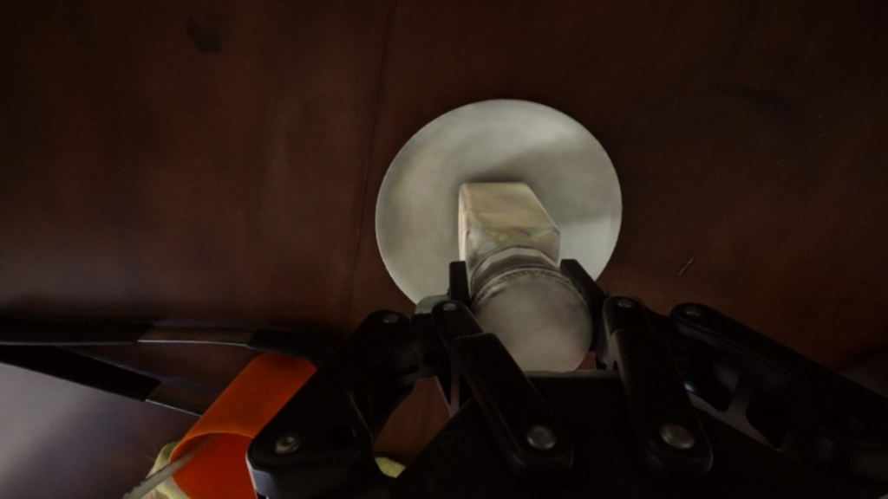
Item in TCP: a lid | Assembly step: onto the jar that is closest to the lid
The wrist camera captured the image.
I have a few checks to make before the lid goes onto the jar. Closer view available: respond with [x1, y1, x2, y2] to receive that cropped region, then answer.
[380, 220, 610, 450]
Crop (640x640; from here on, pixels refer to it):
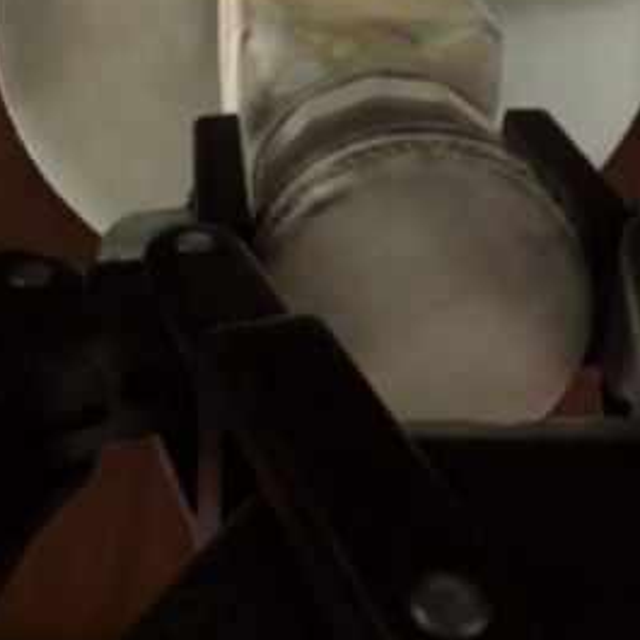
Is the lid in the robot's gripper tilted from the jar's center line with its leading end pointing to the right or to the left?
left
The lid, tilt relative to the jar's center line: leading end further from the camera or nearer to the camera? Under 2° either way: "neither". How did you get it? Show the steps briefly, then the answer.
If it were straight, the lid would be seen about 37° from end-on
It's seen about 27° from end-on
Its tail end leans 37 - 27 = 10° nearer to the camera, so its leading end points further from the camera
So: further
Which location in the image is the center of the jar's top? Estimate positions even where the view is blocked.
(387, 215)
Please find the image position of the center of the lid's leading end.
(406, 284)
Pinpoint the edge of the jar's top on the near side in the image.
(351, 102)
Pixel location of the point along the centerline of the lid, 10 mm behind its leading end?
(422, 319)
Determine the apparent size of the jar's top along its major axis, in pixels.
268 px
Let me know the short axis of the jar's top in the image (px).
224 px
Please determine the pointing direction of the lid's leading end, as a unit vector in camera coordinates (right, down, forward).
[0.01, -0.25, 0.97]
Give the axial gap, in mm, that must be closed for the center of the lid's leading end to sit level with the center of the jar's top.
16.2 mm
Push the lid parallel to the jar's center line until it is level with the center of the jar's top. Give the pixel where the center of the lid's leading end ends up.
(385, 218)
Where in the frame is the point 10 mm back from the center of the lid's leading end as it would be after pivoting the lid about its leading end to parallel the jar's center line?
(421, 332)
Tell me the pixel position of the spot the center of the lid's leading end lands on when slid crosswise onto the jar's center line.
(408, 281)
